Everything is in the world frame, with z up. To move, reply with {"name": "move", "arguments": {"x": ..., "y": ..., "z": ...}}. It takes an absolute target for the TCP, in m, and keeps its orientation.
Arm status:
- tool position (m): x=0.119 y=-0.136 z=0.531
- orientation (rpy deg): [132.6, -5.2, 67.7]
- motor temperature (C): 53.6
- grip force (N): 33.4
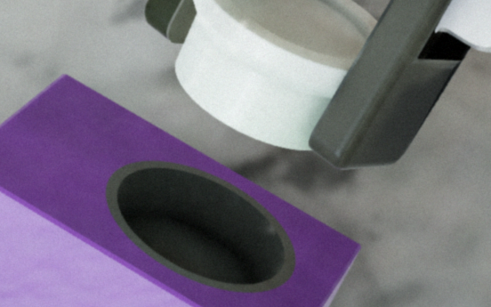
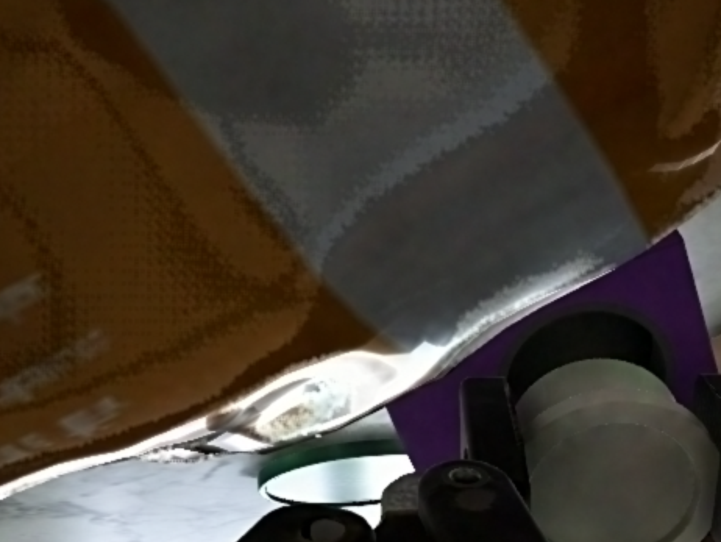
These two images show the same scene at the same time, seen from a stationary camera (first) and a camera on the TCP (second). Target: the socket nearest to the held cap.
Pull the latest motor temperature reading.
53.6 C
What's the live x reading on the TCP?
0.119
